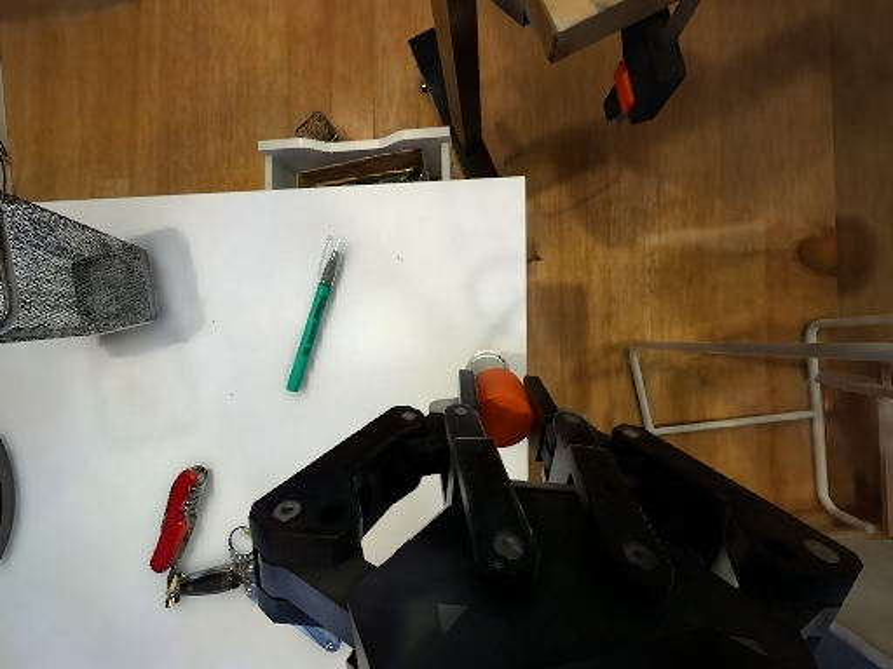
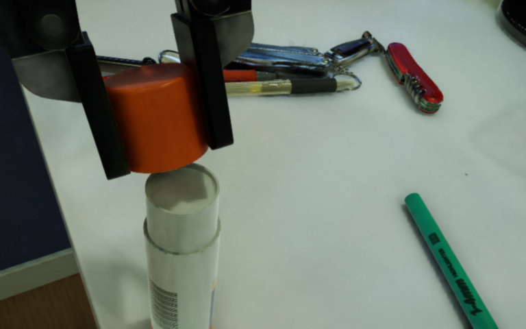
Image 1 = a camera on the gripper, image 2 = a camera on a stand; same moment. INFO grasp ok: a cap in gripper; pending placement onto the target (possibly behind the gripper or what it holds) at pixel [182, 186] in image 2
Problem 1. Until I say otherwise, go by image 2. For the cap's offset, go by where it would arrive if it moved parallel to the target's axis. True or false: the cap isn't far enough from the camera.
False

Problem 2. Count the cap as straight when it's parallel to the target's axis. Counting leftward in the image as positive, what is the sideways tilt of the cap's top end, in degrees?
11°

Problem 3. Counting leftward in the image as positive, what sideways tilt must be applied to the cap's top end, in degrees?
-11°

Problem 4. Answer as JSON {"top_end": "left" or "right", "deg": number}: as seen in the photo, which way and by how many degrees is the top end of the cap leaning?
{"top_end": "left", "deg": 11}

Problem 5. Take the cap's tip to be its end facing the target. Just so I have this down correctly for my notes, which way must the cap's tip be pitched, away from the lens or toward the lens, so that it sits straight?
Away

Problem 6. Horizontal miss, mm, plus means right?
-5 mm
